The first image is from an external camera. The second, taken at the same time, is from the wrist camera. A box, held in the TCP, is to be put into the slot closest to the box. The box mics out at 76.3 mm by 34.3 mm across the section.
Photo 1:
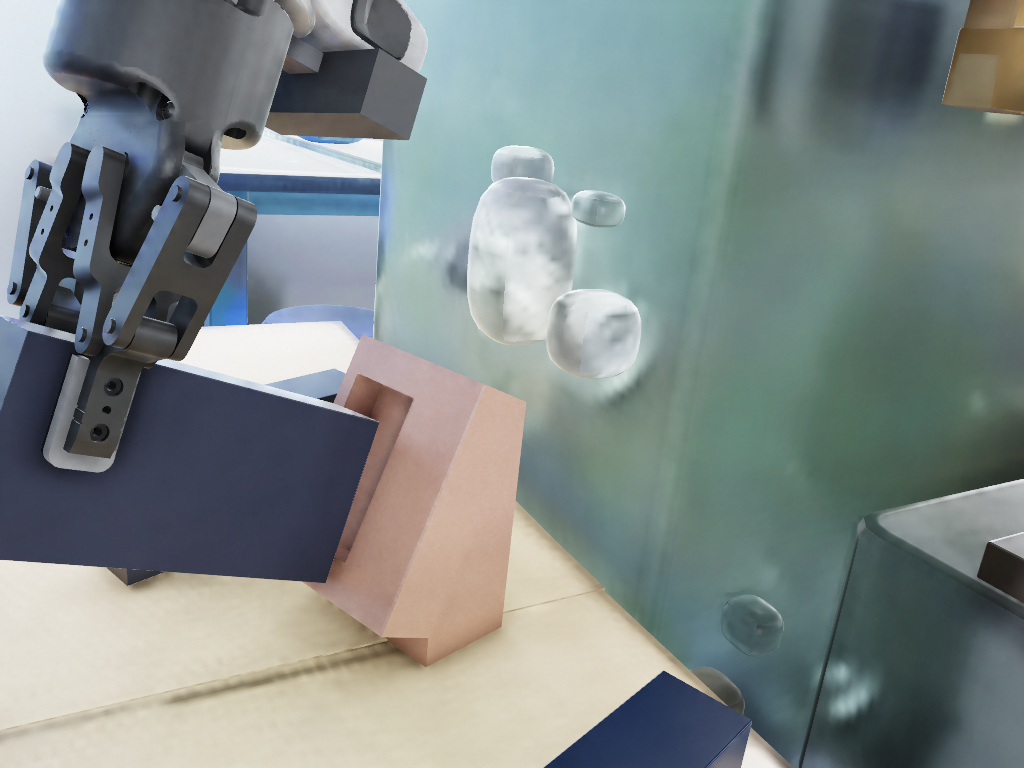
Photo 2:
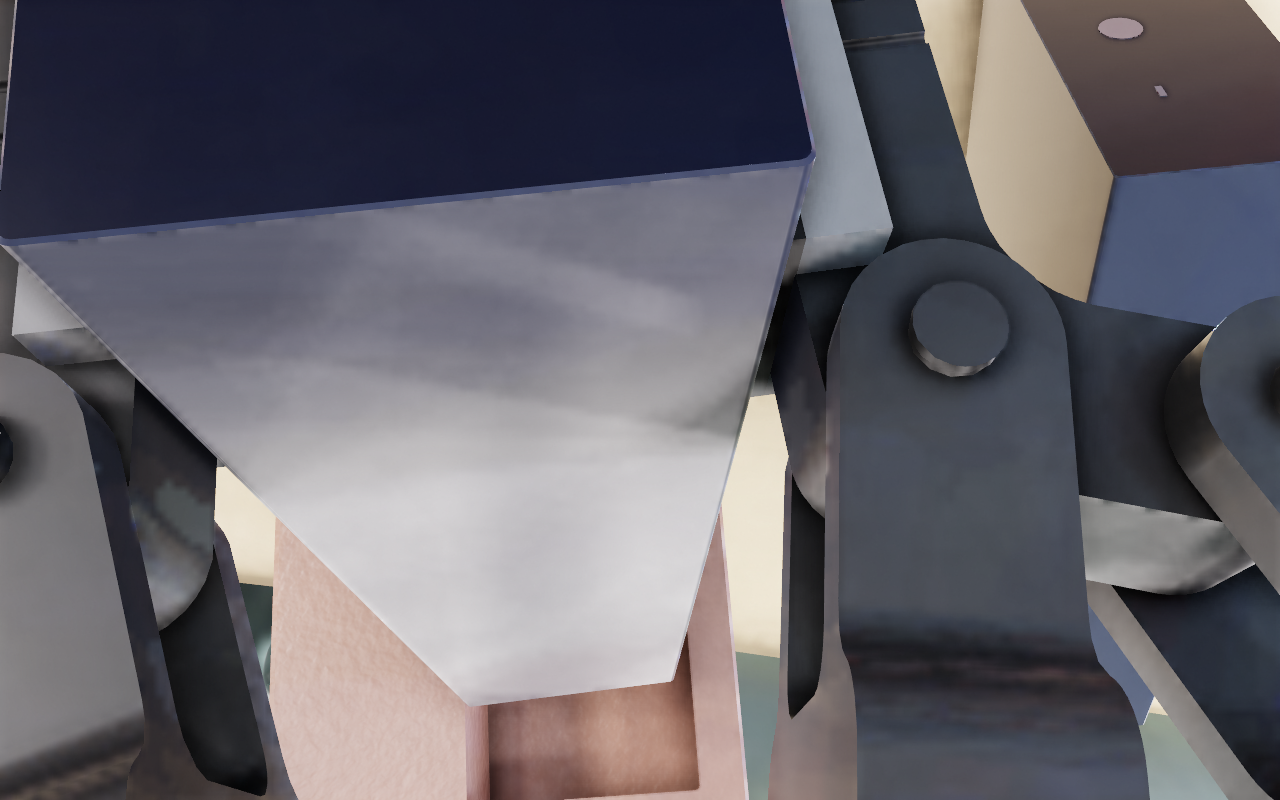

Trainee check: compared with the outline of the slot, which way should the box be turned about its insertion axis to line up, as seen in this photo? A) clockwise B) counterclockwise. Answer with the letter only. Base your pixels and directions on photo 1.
A

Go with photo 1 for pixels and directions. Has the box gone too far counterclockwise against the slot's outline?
Yes

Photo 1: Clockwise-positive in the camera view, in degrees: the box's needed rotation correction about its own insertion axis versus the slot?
3.4°

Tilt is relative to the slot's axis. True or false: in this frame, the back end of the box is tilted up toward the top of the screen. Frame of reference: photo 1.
False

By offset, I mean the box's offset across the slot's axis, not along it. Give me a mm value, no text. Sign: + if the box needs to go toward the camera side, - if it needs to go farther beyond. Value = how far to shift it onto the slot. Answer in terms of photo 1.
0.8

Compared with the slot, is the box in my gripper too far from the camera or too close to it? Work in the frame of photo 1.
It's too far from the camera.

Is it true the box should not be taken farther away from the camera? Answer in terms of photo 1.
Yes

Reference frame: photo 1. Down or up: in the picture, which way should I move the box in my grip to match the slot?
up

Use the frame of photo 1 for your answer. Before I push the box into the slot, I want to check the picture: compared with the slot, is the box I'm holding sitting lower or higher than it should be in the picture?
lower

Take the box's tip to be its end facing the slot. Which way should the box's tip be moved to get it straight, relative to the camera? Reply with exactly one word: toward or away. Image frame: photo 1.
away
